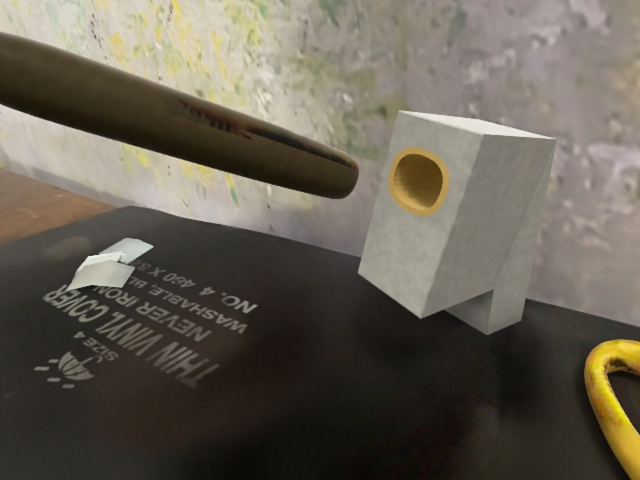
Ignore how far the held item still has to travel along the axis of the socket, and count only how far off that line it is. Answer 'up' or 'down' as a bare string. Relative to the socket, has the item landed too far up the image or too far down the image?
up

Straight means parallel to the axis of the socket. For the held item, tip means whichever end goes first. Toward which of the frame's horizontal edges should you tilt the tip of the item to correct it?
Toward the top edge

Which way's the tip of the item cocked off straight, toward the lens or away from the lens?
Away
